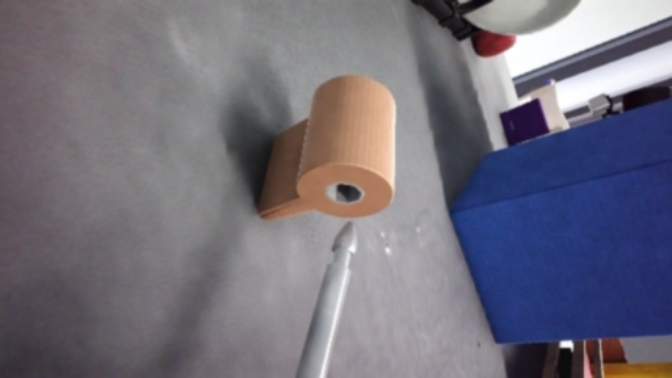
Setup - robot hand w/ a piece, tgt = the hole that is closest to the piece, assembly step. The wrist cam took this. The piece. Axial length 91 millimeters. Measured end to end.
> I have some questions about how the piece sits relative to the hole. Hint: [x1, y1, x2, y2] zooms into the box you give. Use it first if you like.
[270, 150, 450, 330]
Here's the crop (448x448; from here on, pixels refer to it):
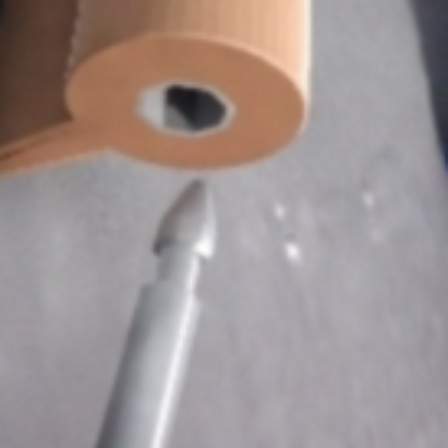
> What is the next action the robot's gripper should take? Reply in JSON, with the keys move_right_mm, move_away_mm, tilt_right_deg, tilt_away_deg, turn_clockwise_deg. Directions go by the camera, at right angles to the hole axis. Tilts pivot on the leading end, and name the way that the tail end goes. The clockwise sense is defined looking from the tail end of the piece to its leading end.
{"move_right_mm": -2.7, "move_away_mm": -1.7, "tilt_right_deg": 8, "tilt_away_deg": 10, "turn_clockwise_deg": 0}
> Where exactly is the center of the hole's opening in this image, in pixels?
(184, 109)
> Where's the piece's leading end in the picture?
(199, 185)
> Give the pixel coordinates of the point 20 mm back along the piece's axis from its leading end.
(164, 319)
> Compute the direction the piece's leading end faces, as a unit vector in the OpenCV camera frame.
[0.22, -0.70, 0.68]
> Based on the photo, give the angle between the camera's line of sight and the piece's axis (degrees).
51.3
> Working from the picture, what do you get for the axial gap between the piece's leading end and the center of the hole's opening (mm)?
10.0
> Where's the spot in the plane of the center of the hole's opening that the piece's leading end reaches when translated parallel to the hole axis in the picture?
(204, 118)
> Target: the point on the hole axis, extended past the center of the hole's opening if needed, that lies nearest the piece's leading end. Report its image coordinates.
(178, 176)
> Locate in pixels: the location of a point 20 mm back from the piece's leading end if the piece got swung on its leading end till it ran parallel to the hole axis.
(186, 337)
